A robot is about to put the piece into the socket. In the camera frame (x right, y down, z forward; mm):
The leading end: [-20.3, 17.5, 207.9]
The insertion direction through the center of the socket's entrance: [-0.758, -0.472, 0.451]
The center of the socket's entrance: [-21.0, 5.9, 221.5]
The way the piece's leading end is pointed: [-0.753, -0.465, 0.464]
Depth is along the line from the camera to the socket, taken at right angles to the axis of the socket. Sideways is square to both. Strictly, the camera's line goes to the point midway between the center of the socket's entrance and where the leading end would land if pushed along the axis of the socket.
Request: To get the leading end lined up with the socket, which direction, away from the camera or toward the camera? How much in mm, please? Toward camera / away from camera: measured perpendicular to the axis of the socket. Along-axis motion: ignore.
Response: away, 7.9 mm
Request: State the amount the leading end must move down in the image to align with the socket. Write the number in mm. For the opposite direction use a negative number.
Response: -10.5
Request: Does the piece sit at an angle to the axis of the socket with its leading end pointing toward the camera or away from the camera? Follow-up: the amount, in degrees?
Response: away, 0.9°
